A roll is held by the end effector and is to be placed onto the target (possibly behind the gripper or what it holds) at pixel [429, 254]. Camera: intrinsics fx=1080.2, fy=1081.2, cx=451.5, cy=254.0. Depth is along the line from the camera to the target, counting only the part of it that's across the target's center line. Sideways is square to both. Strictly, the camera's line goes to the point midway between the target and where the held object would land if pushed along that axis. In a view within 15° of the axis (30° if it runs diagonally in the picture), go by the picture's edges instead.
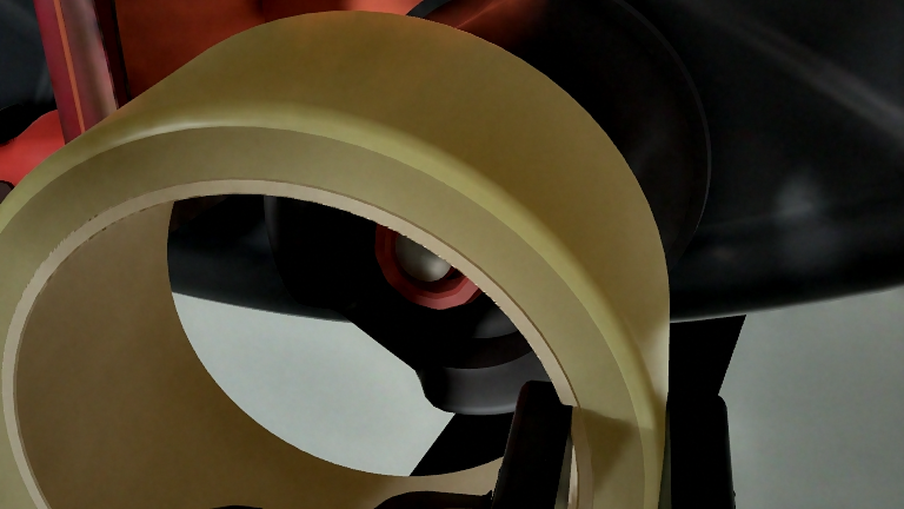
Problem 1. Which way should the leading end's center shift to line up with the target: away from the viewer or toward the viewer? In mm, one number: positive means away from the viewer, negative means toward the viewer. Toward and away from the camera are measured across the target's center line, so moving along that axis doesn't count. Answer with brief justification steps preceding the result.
Leading end at [377, 293], target at [429, 254]
Gap along the axis ≈ 12.5 mm
Pushed straight on, it lands at [408, 264]
Its miss has a component of 22.1 px away from the viewer
Scale that way ≈ 4.57 px/mm
Offset = 22.1 / 4.57 = 4.8 mm
=> -4.8
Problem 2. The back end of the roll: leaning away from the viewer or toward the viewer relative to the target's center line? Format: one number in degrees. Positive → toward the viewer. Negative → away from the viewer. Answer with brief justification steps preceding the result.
If it were straight, the roll would be seen about 37° from end-on
It's seen about 31° from end-on
Its back end leans 37 - 31 = 6° toward the viewer, so its leading end points away from the viewer
=> 6
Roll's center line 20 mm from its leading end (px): [345, 352]
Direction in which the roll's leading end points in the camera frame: [0.19, -0.43, 0.88]
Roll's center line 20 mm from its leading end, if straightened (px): [321, 346]
